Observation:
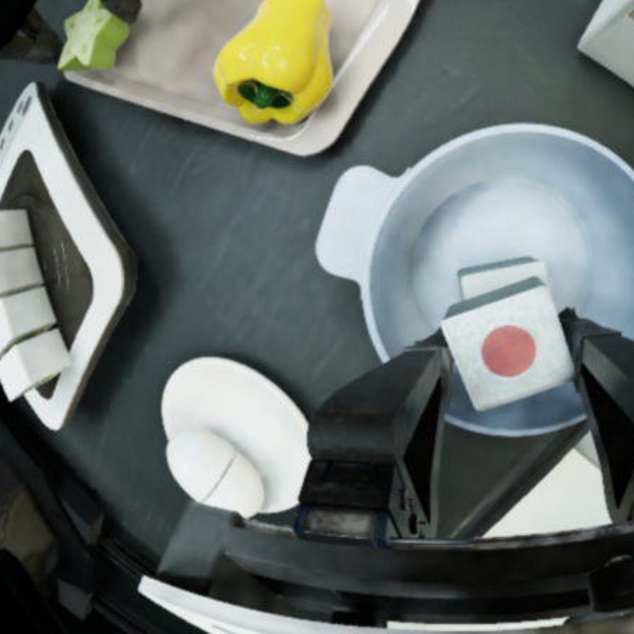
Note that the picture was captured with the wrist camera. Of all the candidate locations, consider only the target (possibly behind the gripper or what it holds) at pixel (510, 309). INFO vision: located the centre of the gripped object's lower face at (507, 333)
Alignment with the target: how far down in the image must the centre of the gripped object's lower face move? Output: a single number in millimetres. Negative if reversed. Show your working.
Leading end at (507, 333), target at (510, 309)
Gap along the axis ≈ 16.9 mm
Pushed straight on, it lands at (499, 321)
Its miss has a component of 12.2 px down in the image
Scale that way ≈ 2.27 px/mm
Offset = 12.2 / 2.27 = 5.4 mm
=> -5.4
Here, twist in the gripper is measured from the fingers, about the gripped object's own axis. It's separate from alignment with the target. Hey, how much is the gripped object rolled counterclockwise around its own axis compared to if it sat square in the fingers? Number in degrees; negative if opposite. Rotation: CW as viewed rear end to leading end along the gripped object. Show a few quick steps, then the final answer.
Across its leading end, its midline runs from (462, 348) to (553, 317)
Square in the fingers, that would run from (459, 336) to (555, 329)
So it's rolled about 16° counterclockwise
=> 16
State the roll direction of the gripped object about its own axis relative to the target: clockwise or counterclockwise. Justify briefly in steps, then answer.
Across its leading end, its midline runs from (462, 348) to (553, 317)
Matched to the target, that would run from (459, 341) to (554, 324)
So it's rolled about 10° counterclockwise
=> counterclockwise
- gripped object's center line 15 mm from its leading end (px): (509, 345)
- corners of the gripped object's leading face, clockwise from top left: (445, 306), (538, 273), (566, 357), (477, 387)
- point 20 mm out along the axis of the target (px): (521, 321)
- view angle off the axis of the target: 18°
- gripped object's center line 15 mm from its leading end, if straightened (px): (516, 345)
